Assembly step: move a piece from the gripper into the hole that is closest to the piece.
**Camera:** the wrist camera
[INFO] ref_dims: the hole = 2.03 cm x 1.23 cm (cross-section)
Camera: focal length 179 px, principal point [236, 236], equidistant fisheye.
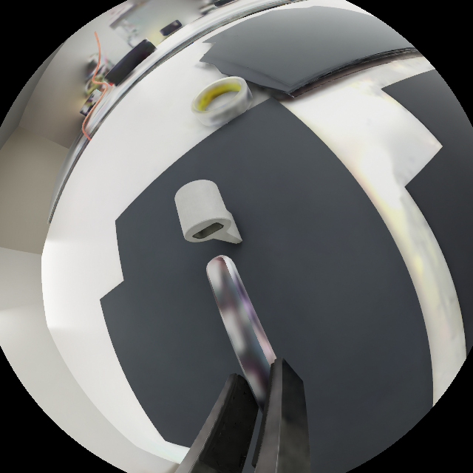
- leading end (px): [217, 259]
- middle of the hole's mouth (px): [208, 231]
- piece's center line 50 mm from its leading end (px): [244, 330]
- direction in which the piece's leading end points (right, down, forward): [-0.35, -0.72, 0.59]
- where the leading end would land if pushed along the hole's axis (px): [206, 227]
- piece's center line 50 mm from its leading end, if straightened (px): [243, 330]
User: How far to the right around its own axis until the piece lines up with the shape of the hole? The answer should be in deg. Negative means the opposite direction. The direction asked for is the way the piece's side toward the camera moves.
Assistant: -0.2
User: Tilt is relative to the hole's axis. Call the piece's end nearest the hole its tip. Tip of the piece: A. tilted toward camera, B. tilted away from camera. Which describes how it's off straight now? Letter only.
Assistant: B
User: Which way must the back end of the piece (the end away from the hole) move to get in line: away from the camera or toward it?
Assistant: Away from the camera
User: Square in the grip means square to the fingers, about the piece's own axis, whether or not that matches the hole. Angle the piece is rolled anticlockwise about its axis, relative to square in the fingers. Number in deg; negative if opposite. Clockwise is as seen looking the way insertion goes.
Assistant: -1.6
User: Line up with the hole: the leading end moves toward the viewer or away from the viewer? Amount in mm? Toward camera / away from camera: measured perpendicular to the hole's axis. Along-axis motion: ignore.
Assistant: away, 7.3 mm
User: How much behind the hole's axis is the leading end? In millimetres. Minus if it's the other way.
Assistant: -7.3
